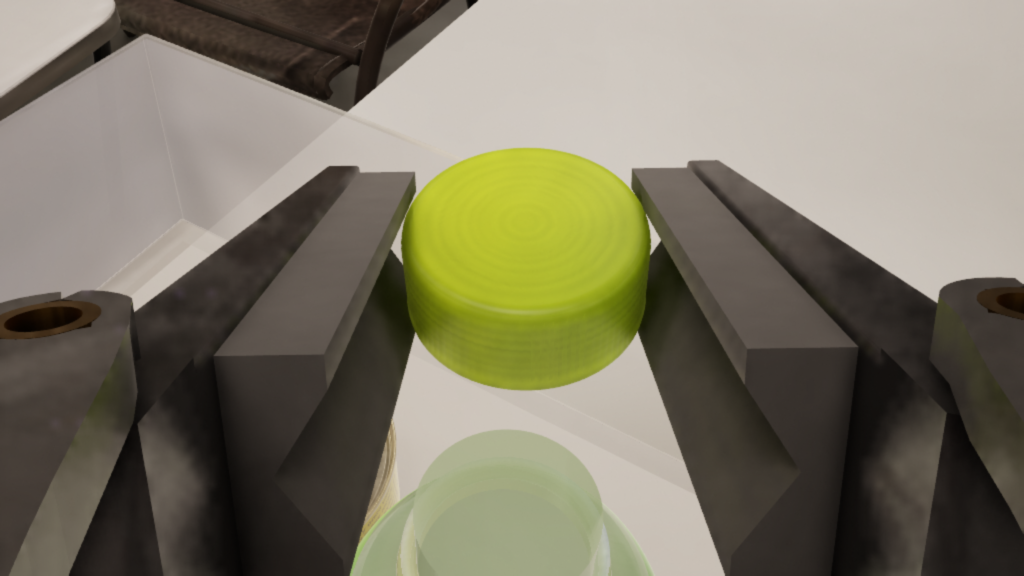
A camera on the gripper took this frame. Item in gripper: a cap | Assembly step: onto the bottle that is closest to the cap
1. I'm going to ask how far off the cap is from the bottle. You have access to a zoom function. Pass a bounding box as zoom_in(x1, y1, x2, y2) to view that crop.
zoom_in(250, 6, 820, 576)
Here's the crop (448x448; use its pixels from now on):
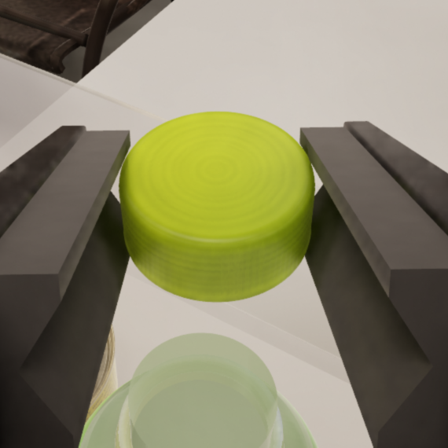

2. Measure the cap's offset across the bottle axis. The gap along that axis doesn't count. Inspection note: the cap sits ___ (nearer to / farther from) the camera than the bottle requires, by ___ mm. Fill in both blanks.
Farther from, 18.5 mm

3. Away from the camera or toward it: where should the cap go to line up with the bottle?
Toward it

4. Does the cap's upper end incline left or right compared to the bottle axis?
Left

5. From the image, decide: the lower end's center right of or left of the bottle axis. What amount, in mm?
Right, 0.2 mm
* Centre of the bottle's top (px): (203, 396)
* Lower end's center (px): (217, 226)
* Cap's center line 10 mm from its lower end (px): (216, 183)
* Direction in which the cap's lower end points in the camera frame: [0.02, 0.67, 0.74]
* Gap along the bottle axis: 23.1 mm
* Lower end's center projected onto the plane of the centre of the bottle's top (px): (210, 307)
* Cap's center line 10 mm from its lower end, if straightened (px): (220, 183)
